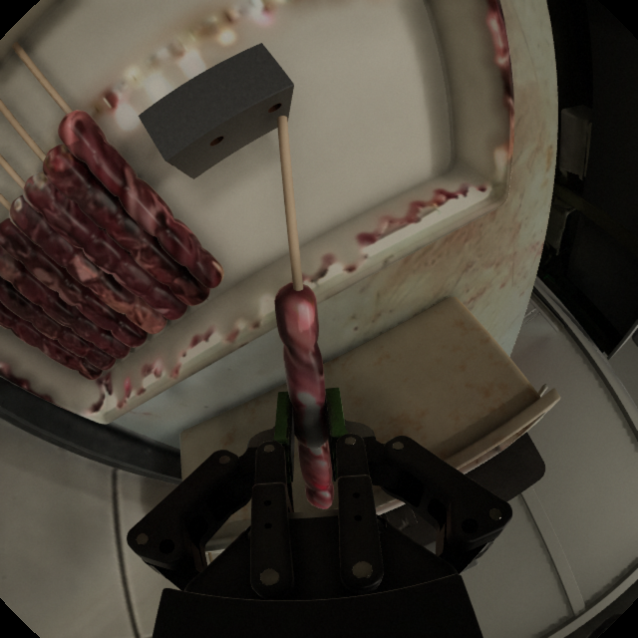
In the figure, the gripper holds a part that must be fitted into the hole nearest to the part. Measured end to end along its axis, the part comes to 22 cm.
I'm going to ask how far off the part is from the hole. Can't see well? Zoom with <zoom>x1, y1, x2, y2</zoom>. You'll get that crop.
<zoom>240, 60, 340, 160</zoom>
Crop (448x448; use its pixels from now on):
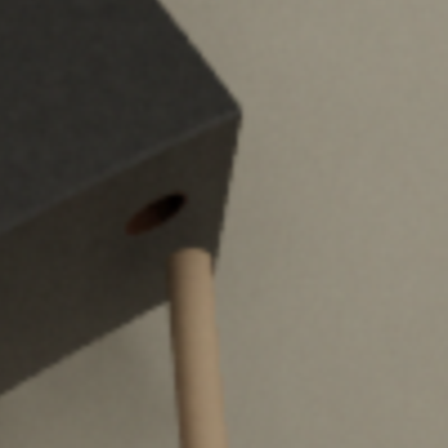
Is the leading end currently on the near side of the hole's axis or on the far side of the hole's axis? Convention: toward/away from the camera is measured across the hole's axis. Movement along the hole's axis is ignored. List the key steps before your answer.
Leading end at [187, 254], hole at [156, 213]
Gap along the axis ≈ 2.5 mm
Pushed straight in, it lands at [173, 234]
Its miss has a component of 26.8 px to the far side
Scale that way ≈ 3.69 px/mm
Offset = 26.8 / 3.69 = 7.3 mm
Final answer: Far side
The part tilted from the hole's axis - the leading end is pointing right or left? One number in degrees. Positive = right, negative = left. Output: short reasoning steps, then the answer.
Leading end at [187, 254]
10 mm back along its center line: [195, 353]
If it were straight, that would be at [245, 338]
The difference has a component of 49.2 px left
At about 11.26 px/mm, that's 49.2 / 11.26 = 4.4 mm
Its back end leans asin(4.4 / 10) = 26° that way, so its leading end points right
Final answer: 26
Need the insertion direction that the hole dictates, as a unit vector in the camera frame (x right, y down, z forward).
[-0.52, -0.79, -0.32]
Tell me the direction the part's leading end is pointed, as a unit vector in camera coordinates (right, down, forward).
[-0.08, -0.94, -0.33]
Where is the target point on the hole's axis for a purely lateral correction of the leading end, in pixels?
[171, 234]
